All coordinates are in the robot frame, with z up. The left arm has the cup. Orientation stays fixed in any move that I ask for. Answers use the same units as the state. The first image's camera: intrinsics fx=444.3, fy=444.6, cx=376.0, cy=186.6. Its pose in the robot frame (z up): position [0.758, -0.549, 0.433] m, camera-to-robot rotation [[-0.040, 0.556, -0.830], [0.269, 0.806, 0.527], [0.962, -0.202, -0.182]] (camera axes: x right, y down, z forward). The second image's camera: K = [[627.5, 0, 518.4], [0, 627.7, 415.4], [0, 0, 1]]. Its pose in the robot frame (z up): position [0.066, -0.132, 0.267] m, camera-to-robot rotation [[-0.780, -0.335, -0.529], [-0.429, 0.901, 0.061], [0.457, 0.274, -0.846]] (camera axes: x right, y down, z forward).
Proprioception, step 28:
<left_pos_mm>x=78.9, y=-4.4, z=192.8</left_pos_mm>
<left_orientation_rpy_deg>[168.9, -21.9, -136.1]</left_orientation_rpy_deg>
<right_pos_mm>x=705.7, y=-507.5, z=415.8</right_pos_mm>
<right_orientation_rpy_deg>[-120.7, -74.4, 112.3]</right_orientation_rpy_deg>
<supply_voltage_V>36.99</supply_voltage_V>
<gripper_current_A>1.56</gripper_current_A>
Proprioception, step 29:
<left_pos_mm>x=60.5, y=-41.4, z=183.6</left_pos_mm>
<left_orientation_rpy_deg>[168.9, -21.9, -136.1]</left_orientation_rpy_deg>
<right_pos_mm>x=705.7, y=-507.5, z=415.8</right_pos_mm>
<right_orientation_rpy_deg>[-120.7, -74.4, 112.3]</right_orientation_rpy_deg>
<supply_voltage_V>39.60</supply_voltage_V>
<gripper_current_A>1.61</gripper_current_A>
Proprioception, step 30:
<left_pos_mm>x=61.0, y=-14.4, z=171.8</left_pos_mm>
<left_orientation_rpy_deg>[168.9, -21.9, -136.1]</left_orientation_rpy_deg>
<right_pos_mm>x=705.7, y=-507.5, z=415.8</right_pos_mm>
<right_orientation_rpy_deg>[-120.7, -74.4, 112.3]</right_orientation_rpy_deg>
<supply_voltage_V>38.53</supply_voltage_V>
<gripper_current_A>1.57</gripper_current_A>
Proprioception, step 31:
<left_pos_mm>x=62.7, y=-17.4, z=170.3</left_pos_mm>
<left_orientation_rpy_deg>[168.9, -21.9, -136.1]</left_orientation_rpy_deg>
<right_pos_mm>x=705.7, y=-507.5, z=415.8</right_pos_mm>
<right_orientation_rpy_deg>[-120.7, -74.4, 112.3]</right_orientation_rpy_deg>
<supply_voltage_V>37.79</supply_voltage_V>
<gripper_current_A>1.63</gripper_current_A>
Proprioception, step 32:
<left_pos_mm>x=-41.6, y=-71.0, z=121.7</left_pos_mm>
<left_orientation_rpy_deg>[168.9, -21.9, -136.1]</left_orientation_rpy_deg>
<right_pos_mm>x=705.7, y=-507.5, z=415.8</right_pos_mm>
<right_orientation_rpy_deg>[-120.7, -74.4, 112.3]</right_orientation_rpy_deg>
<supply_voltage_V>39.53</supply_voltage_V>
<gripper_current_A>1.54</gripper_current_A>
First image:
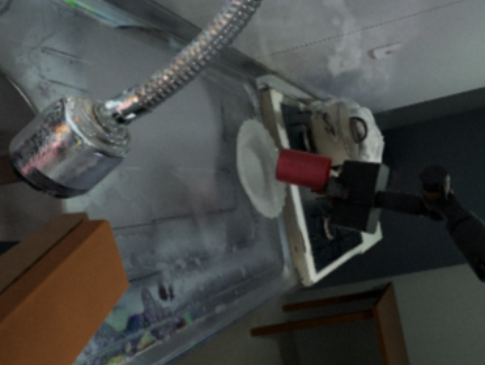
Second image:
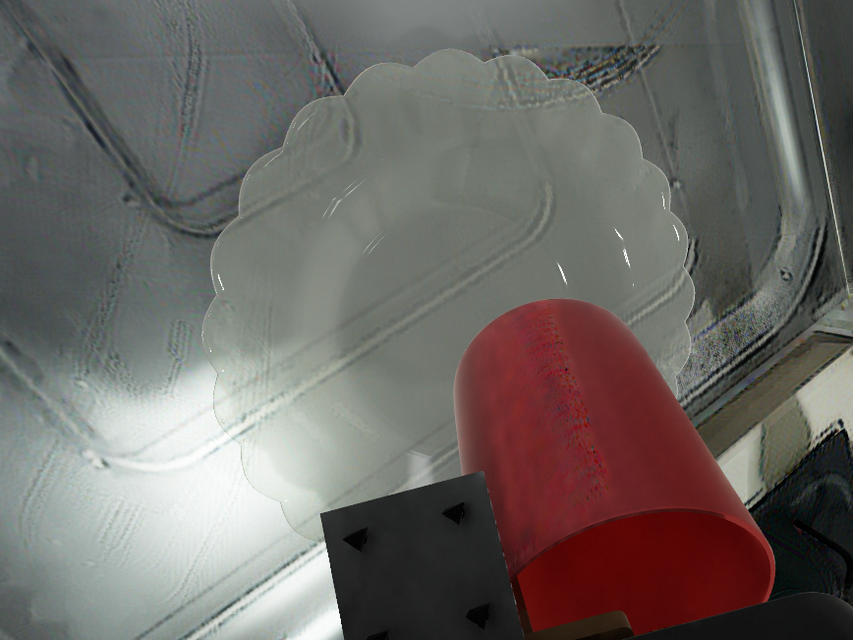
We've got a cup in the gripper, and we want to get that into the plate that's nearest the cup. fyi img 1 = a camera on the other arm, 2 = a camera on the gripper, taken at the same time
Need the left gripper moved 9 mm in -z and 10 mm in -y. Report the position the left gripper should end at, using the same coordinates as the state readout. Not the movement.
x=-41.6, y=-81.0, z=112.7
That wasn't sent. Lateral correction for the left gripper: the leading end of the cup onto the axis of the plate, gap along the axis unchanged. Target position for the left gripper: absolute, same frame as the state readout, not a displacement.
x=-30.2, y=-75.4, z=121.7
